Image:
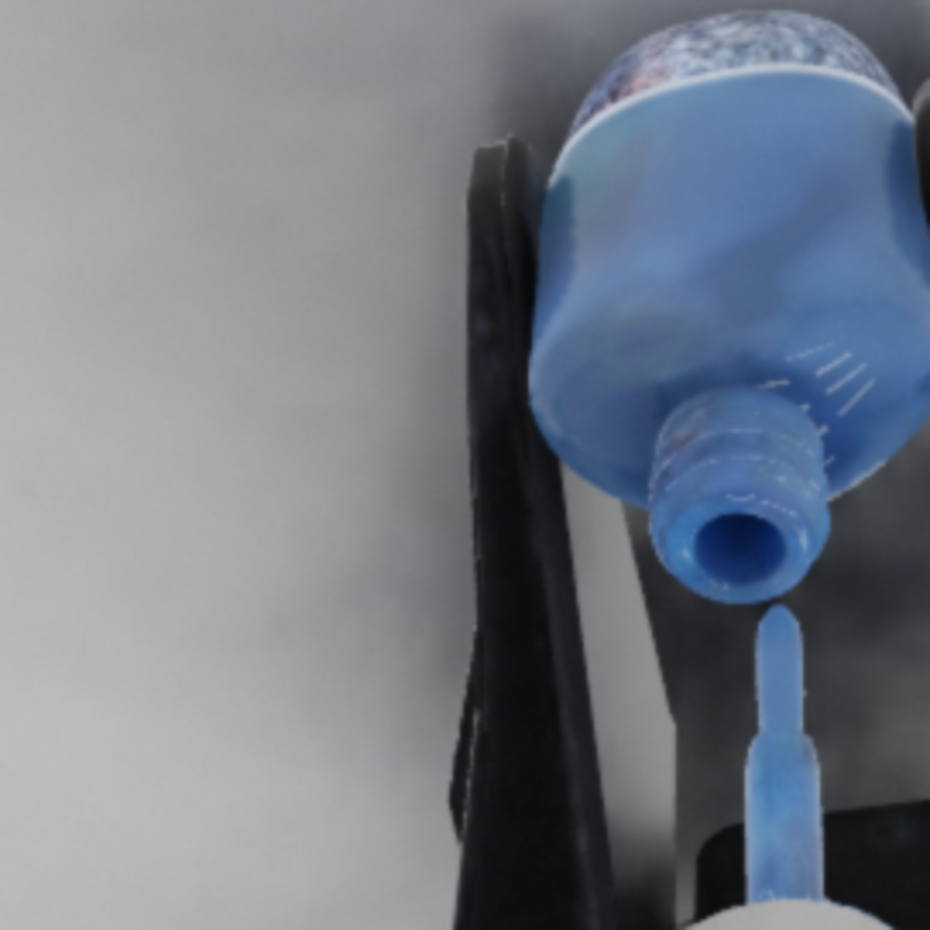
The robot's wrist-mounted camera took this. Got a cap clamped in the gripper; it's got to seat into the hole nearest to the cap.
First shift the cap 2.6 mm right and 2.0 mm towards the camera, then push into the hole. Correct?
No. That move goes the wrong way. Move the cap 2.6 mm left and 2.0 mm towards the camera. Then push it straight in.

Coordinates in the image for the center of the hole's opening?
(739, 549)

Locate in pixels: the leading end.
(778, 612)

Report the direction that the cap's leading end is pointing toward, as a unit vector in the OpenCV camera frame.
[-0.04, -0.75, 0.66]

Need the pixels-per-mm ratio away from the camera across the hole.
10.8

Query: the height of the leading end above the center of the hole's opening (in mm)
4.4

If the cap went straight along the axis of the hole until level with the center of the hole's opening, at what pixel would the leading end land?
(777, 569)
